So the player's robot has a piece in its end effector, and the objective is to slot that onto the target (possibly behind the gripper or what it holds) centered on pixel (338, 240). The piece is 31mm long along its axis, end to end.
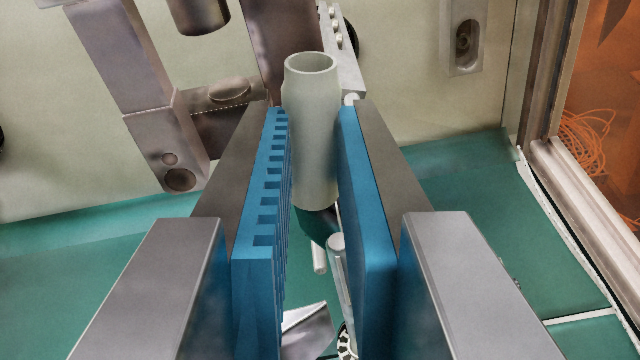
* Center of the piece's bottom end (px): (313, 194)
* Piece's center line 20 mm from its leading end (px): (311, 114)
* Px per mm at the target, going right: 3.8
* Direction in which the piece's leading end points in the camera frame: [0.01, 0.78, 0.63]
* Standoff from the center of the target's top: 25 mm
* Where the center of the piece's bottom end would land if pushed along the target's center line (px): (330, 263)
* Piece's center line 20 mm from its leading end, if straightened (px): (294, 120)
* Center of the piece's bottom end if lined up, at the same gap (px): (323, 171)

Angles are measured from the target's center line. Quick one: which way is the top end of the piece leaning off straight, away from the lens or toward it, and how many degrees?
Away from the lens, 3.4°

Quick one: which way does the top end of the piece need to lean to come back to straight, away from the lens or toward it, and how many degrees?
Toward the lens, 3.4°

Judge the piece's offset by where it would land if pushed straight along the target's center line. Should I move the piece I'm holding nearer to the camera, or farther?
I should move it farther.

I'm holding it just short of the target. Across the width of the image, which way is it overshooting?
To the left.

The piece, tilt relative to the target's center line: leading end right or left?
Left
